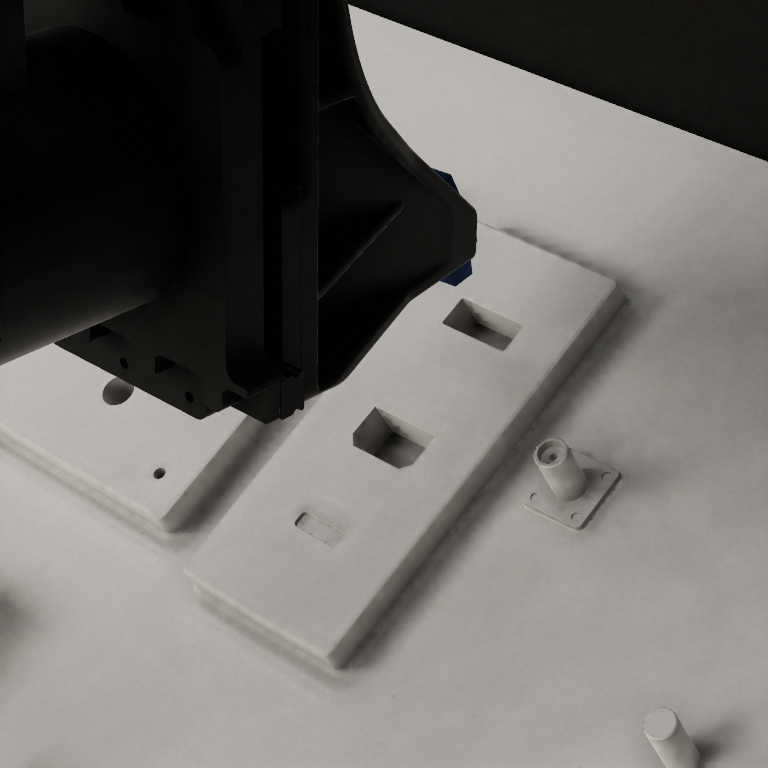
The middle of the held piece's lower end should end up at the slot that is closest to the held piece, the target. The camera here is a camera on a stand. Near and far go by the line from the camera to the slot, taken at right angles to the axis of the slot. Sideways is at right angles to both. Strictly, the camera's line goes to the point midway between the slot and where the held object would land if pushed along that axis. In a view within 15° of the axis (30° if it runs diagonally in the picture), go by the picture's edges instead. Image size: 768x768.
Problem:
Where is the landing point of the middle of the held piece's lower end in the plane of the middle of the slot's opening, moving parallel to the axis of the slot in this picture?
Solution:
x=477, y=342
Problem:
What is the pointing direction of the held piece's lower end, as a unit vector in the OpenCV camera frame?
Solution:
[0.13, 0.80, 0.59]
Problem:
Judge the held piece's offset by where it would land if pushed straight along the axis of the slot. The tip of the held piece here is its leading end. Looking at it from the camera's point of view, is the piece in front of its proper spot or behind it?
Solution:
front
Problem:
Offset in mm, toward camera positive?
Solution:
4 mm
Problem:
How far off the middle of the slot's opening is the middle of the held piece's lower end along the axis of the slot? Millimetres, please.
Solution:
30 mm
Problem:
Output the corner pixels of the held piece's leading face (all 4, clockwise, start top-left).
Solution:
x=398, y=265, x=415, y=252, x=472, y=273, x=455, y=287
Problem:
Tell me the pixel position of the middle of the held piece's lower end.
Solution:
x=435, y=269
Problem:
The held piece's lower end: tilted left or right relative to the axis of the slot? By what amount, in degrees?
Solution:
18° left
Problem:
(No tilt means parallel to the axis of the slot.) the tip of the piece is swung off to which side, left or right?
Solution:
left
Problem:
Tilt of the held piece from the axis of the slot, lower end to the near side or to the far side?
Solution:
Near side
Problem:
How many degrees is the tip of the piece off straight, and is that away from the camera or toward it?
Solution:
11°, toward the camera
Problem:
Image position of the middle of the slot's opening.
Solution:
x=482, y=324
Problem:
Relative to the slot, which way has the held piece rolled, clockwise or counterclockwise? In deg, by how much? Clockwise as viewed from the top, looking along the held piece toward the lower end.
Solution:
4° counterclockwise
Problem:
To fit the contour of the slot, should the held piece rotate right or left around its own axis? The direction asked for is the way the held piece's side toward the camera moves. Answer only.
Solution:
Left
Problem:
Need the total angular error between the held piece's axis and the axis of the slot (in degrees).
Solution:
21
